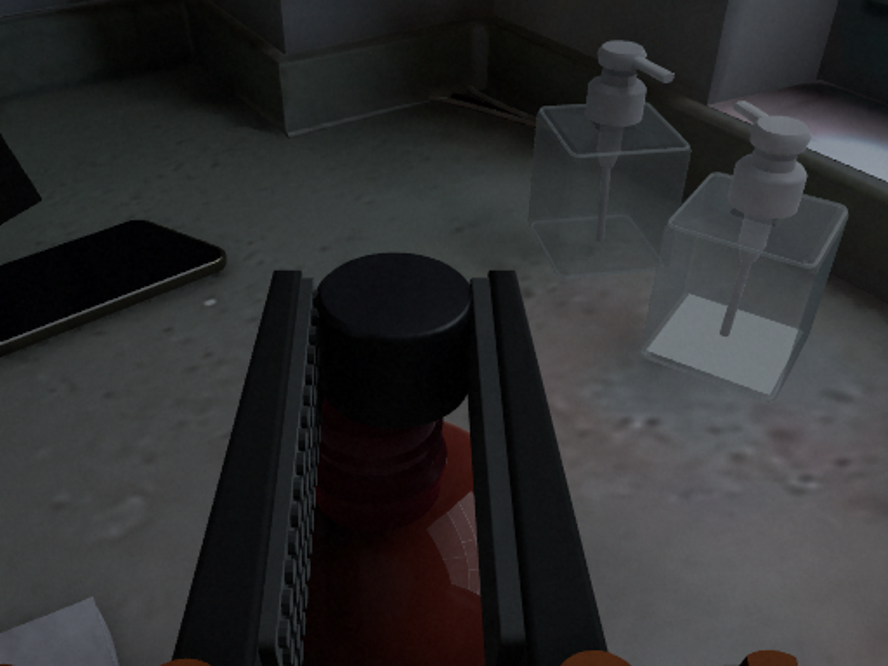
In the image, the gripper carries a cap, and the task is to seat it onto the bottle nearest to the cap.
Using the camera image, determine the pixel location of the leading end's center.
(396, 379)
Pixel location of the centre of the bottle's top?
(373, 397)
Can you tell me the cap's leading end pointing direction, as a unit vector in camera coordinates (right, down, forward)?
[-0.03, 0.81, 0.59]
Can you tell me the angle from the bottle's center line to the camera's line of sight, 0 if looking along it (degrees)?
49
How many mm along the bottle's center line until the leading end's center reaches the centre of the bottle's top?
2 mm
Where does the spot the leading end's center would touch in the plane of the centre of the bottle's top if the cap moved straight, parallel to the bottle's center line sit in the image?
(396, 390)
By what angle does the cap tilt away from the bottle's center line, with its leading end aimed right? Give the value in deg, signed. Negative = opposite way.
-1
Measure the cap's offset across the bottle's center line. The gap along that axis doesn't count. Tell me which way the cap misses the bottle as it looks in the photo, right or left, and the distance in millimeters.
Right, 4 millimeters
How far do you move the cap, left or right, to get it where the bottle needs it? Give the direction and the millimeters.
4 mm left
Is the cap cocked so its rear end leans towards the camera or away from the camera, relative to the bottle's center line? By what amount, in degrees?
0°
